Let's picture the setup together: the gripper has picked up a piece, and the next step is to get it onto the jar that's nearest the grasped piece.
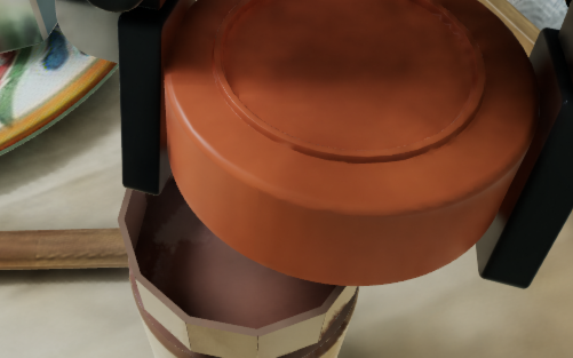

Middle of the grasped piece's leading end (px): (328, 135)
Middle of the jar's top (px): (241, 209)
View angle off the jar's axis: 28°
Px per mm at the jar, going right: 4.9
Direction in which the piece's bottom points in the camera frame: [0.07, 0.68, 0.73]
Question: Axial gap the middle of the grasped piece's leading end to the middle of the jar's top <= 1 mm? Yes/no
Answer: No
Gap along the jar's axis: 23.2 mm
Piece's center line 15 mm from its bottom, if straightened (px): (338, 82)
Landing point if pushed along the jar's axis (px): (317, 199)
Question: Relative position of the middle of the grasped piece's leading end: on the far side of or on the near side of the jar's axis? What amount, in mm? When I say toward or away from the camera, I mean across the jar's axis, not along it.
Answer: 4.2 mm to the far side
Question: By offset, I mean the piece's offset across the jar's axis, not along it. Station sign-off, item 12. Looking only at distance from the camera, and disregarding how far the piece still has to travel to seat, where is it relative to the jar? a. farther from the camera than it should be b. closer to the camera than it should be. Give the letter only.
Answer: a
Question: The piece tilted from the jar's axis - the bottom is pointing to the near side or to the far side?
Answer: Near side
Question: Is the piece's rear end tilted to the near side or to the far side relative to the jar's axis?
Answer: Far side
